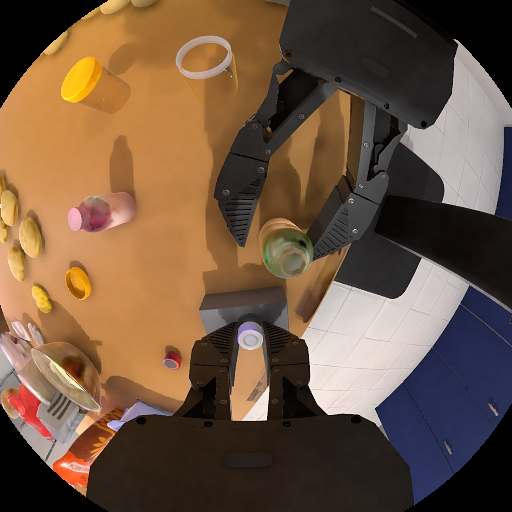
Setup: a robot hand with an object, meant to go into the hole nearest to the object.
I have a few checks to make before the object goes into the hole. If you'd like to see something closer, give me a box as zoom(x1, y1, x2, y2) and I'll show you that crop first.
zoom(180, 290, 280, 390)
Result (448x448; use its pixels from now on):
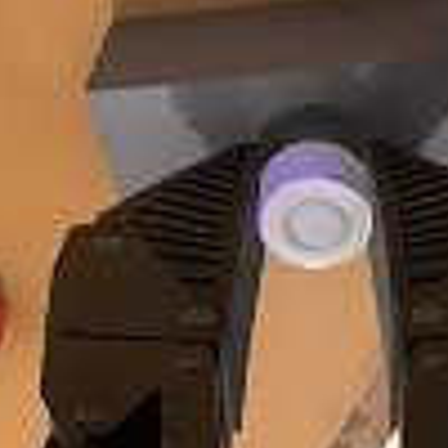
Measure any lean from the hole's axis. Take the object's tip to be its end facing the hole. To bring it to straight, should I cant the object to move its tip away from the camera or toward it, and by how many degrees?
Tip toward the camera, 8°
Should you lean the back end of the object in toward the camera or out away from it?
away
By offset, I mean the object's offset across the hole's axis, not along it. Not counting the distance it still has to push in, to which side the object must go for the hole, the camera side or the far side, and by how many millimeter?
To the camera side, 5.9 mm.
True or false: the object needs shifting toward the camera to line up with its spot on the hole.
True
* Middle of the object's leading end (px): [314, 185]
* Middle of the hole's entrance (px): [312, 149]
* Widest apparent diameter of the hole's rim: 112 px
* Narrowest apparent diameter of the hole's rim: 87 px
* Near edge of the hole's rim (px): [312, 104]
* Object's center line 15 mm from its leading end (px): [315, 224]
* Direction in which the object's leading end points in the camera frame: [-0.04, -0.18, 0.98]
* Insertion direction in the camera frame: [-0.02, -0.32, 0.95]
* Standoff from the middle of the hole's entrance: 5.0 mm
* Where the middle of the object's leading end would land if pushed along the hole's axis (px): [314, 170]
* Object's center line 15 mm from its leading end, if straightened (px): [314, 232]
